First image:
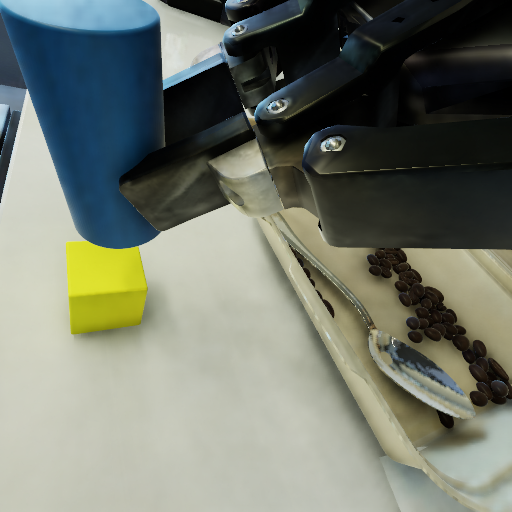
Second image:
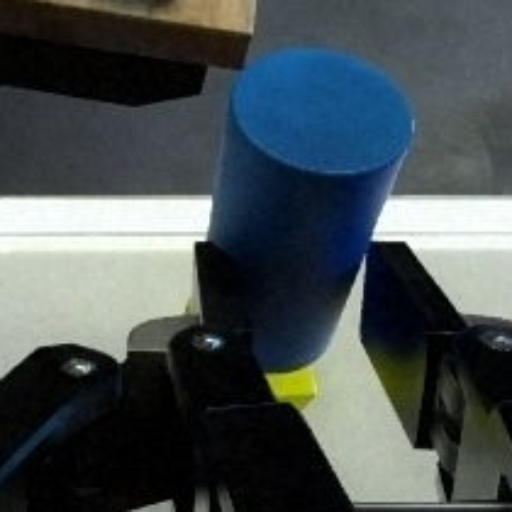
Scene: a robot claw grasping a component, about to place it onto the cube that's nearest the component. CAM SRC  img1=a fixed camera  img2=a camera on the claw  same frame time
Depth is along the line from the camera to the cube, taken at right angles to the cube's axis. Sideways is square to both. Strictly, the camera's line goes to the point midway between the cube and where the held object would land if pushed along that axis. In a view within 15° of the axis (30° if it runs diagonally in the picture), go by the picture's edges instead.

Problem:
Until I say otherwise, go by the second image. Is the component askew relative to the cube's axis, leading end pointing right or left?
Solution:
right

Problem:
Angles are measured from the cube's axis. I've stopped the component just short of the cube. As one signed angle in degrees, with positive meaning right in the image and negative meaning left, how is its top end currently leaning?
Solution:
-6°

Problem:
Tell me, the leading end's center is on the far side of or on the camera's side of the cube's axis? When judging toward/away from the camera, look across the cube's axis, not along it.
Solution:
camera's side

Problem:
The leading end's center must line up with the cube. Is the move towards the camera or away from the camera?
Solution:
away

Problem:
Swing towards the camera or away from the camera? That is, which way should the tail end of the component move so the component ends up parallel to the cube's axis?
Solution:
towards

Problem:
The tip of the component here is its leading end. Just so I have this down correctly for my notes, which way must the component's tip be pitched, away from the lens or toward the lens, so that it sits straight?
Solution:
Away
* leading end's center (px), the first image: [122, 217]
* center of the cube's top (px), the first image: [106, 264]
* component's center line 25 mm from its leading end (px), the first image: [111, 153]
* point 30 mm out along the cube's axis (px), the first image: [109, 207]
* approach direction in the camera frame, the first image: [-0.33, 0.67, 0.67]
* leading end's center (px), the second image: [264, 313]
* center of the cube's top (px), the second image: [251, 344]
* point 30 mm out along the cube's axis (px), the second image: [279, 293]
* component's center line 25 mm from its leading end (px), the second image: [286, 242]
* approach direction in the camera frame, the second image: [-0.10, 0.51, 0.86]
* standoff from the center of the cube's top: 29 mm
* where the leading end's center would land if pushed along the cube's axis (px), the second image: [239, 359]
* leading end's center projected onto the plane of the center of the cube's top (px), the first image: [117, 270]
